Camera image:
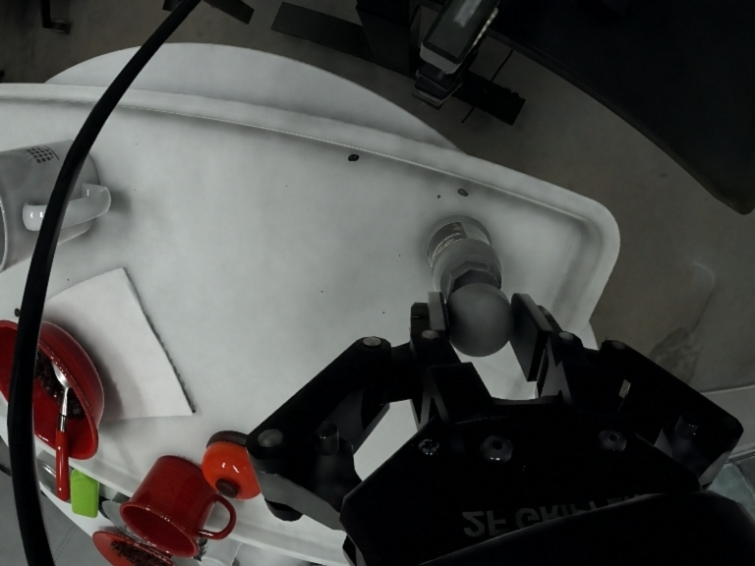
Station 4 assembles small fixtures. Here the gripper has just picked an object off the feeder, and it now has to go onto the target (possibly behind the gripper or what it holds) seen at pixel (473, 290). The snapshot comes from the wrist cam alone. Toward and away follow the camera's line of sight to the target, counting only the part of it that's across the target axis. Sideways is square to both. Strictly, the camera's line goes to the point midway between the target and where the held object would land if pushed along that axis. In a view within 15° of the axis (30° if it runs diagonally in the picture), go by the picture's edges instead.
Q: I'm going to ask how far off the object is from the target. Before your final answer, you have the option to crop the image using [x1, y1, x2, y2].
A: [410, 240, 560, 390]
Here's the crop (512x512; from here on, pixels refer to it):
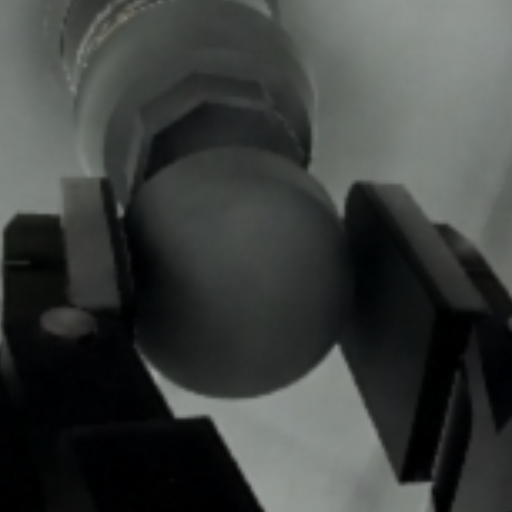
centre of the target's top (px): (217, 173)
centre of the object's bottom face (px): (228, 266)
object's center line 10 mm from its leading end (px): (242, 294)
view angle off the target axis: 25 deg
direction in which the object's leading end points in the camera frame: [0.07, -0.25, 0.97]
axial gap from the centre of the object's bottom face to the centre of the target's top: 2.2 cm
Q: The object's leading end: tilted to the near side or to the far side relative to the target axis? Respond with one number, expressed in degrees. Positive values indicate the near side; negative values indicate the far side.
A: -7
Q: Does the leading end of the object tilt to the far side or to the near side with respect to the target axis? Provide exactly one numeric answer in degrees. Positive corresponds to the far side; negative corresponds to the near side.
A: 7
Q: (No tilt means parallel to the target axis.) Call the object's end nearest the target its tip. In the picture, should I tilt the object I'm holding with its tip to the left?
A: No
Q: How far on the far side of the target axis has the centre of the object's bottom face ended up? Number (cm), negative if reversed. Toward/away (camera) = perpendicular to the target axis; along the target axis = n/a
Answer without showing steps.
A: 0.3
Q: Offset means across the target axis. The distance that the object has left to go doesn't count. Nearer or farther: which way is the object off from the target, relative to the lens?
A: Farther
